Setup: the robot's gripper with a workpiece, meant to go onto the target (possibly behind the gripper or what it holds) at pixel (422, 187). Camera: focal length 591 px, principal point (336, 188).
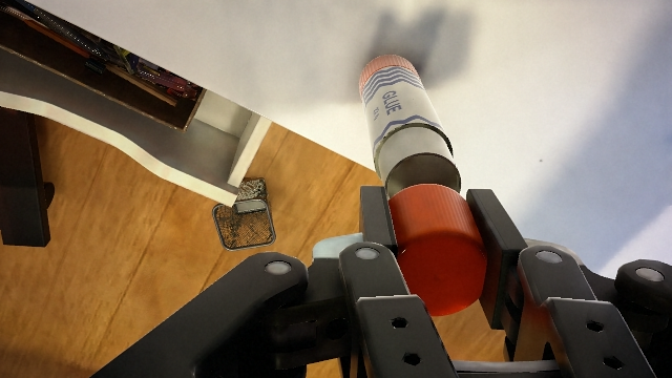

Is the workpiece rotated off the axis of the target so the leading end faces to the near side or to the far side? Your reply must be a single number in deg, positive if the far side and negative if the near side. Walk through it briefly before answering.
Leading end at (424, 225)
20 mm back along its center line: (435, 266)
If it were straight, that would be at (437, 267)
The difference has a component of 1.0 px to the near side
At about 3.15 px/mm, that's 1.0 / 3.15 = 0.3 mm
Its rear end leans asin(0.3 / 20) = 1° that way, so its leading end points to the far side
=> 1
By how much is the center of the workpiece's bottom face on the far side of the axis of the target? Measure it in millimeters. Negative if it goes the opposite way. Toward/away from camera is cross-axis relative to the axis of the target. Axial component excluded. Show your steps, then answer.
Leading end at (424, 225), target at (422, 187)
Gap along the axis ≈ 16.2 mm
Pushed straight on, it lands at (415, 197)
Its miss has a component of 7.2 px to the far side
Scale that way ≈ 2.81 px/mm
Offset = 7.2 / 2.81 = 2.6 mm
=> 2.6
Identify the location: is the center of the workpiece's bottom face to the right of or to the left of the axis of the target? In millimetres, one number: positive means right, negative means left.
-2.9
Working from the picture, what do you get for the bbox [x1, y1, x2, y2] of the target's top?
[384, 152, 461, 220]
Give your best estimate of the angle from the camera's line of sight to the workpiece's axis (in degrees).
33°
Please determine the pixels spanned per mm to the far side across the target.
2.8
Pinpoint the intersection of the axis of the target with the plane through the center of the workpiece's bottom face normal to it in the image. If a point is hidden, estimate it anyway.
(432, 215)
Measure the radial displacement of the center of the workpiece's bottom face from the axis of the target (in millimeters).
3.9 mm
